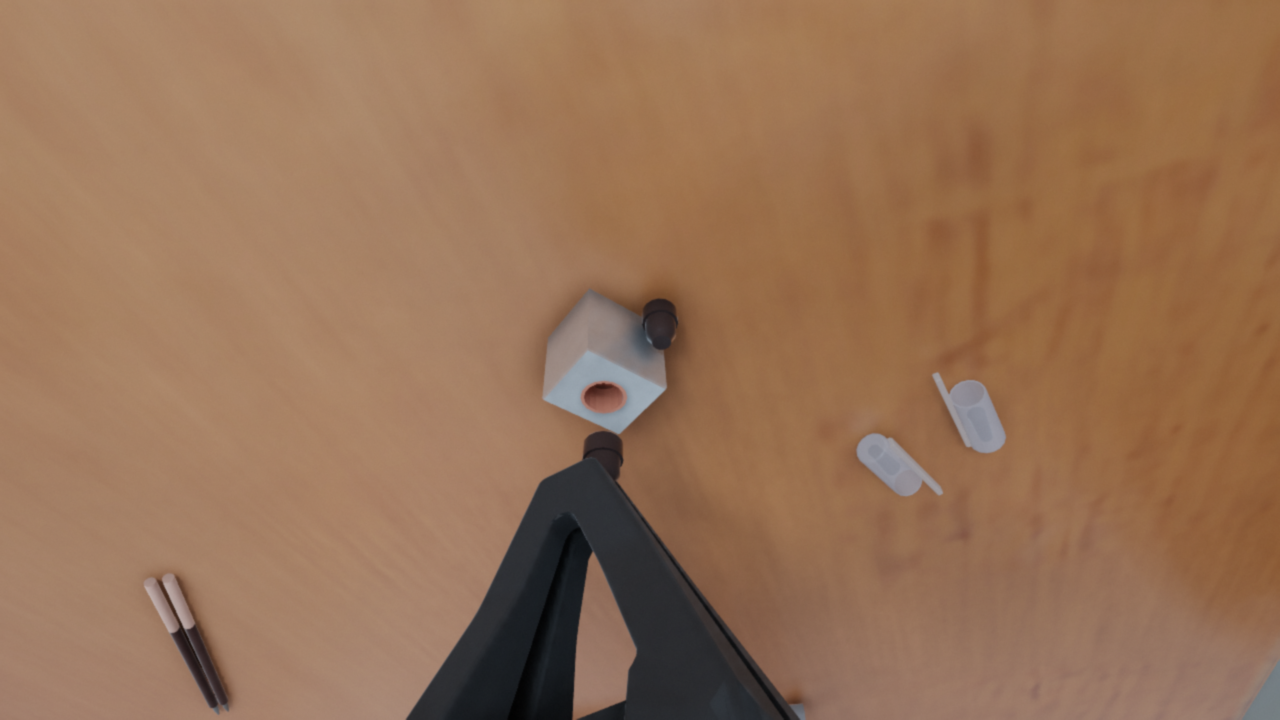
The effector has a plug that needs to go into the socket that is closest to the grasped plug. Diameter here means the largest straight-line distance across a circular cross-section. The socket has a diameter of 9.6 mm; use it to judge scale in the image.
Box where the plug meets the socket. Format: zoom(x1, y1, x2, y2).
zoom(530, 340, 680, 490)
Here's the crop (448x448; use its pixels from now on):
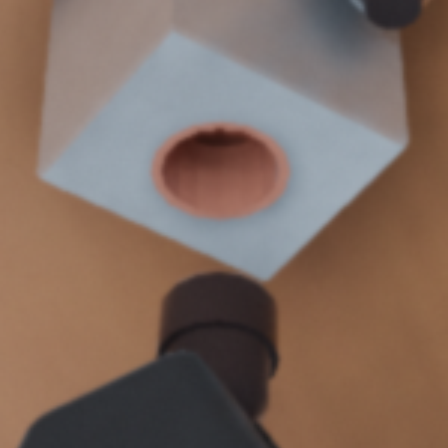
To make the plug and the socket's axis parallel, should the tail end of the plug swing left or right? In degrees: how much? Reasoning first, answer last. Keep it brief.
Leading end at x=218, y=302
10 mm back along its center line: x=216, y=407
If it were straight, that would be at x=218, y=406
The difference has a component of 1.4 px left
At about 13.73 px/mm, that's 1.4 / 13.73 = 0.1 mm
Its tail end leans asin(0.1 / 10) = 1° that way, so its leading end points right
So: 1° right
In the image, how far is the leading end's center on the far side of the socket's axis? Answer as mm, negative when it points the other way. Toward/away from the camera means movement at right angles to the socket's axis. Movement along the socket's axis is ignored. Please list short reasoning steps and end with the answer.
Leading end at x=218, y=302, socket at x=220, y=171
Gap along the axis ≈ 16.5 mm
Pushed straight in, it lands at x=220, y=149
Its miss has a component of 21.9 px closer to the camera
Scale that way ≈ 8.57 px/mm
Offset = 21.9 / 8.57 = 2.6 mm
So: -2.6
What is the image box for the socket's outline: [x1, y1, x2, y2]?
[162, 130, 278, 211]
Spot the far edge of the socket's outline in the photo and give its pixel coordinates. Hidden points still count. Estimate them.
x=220, y=212
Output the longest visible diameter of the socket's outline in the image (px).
117
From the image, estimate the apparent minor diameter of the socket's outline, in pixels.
81
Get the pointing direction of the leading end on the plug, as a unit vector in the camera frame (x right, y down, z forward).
[-0.02, -0.69, 0.73]
